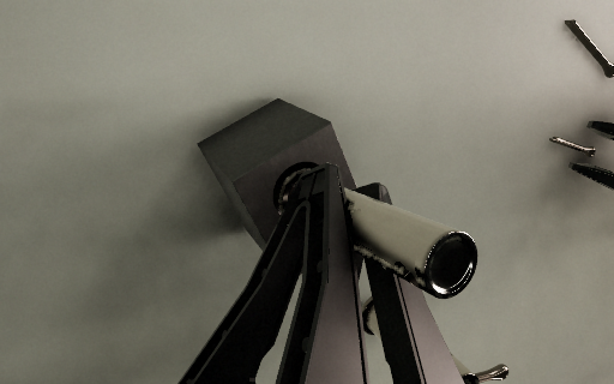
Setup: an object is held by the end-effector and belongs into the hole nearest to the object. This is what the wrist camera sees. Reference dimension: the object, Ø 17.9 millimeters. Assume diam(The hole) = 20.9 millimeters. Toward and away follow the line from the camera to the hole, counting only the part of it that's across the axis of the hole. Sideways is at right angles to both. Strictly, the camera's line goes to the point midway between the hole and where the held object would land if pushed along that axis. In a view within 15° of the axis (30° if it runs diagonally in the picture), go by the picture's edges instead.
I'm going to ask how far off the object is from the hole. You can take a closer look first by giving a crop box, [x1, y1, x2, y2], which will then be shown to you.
[190, 20, 470, 300]
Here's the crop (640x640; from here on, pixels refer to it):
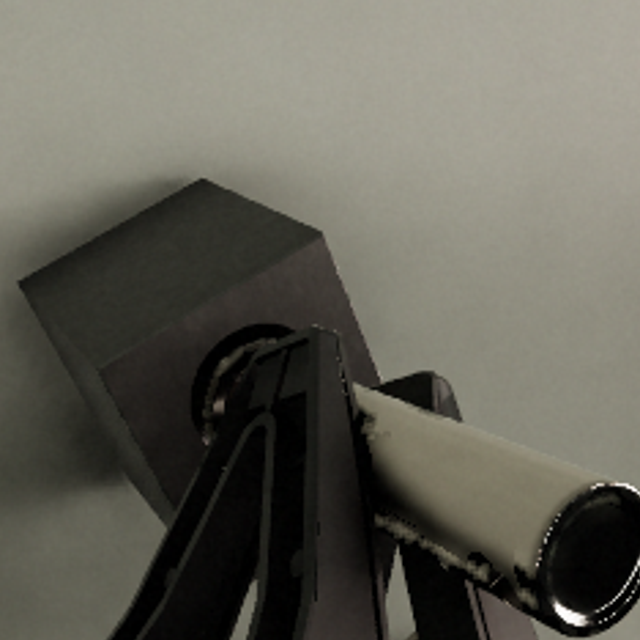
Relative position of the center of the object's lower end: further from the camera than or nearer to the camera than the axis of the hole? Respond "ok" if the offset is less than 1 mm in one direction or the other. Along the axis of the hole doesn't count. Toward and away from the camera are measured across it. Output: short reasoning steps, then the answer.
Leading end at x=260, y=403, hole at x=258, y=393
Gap along the axis ≈ 8.1 mm
Pushed straight in, it lands at x=237, y=384
Its miss has a component of 21.9 px nearer to the camera
Scale that way ≈ 6.0 px/mm
Offset = 21.9 / 6.0 = 3.6 mm
Answer: Nearer
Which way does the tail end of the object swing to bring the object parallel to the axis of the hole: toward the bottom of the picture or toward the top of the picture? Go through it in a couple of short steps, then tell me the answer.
Leading end at x=260, y=403
50 mm back along its center line: x=497, y=513
If it were straight, that would be at x=472, y=578
The difference has a component of 65.2 px toward the top of the picture
At about 10.36 px/mm, that's 65.2 / 10.36 = 6.3 mm
Its tail end leans asin(6.3 / 50) = 7° that way, so its leading end points toward the bottom of the picture
Answer: Down
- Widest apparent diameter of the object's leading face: 132 px
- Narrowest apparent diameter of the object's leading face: 113 px
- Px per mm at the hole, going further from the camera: 5.9
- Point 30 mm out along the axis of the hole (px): x=359, y=475
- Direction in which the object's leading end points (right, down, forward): [-0.46, -0.20, 0.86]
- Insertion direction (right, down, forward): [-0.42, -0.33, 0.85]
